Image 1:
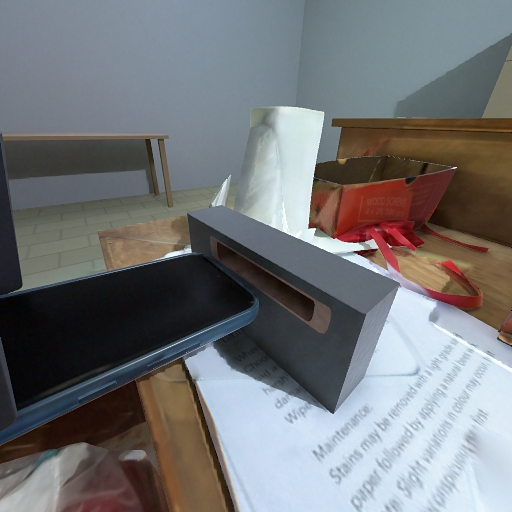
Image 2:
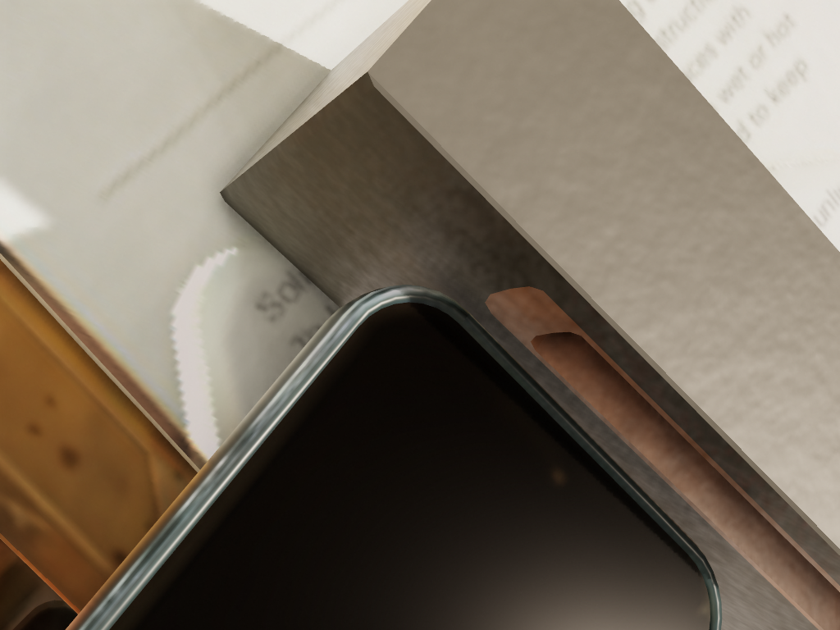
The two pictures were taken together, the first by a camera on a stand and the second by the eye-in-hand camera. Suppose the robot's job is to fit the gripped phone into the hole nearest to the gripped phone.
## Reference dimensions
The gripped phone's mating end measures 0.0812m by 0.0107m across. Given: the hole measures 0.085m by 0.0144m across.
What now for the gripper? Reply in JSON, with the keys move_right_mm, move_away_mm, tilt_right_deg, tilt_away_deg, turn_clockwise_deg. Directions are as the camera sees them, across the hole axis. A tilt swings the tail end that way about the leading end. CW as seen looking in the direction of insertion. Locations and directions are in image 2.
{"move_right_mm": 27.3, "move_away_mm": 2.1, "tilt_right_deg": -1, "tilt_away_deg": 5, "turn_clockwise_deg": 0}
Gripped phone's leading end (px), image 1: [229, 277]
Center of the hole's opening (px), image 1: [256, 275]
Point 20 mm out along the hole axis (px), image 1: [229, 288]
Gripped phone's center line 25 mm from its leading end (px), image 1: [195, 288]
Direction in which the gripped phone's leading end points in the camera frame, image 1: [0.77, -0.22, 0.60]
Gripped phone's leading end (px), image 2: [571, 430]
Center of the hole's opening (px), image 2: [735, 518]
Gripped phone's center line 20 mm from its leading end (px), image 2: [502, 534]
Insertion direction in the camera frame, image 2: [0.58, -0.75, 0.33]
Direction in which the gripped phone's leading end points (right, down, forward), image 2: [0.57, -0.72, 0.41]
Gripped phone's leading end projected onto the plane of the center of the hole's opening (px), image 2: [581, 415]
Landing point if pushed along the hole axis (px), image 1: [232, 276]
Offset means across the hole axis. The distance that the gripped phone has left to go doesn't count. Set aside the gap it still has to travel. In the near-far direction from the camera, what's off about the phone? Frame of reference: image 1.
It's too far from the camera.
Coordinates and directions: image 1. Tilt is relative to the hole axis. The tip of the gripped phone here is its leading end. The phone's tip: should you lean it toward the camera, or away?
toward
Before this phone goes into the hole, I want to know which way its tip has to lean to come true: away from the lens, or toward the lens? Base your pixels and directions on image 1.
Toward the lens
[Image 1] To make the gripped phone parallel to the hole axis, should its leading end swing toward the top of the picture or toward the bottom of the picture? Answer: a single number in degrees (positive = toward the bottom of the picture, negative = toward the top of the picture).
-5
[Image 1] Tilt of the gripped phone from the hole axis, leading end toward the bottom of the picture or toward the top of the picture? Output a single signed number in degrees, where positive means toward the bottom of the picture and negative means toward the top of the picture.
5
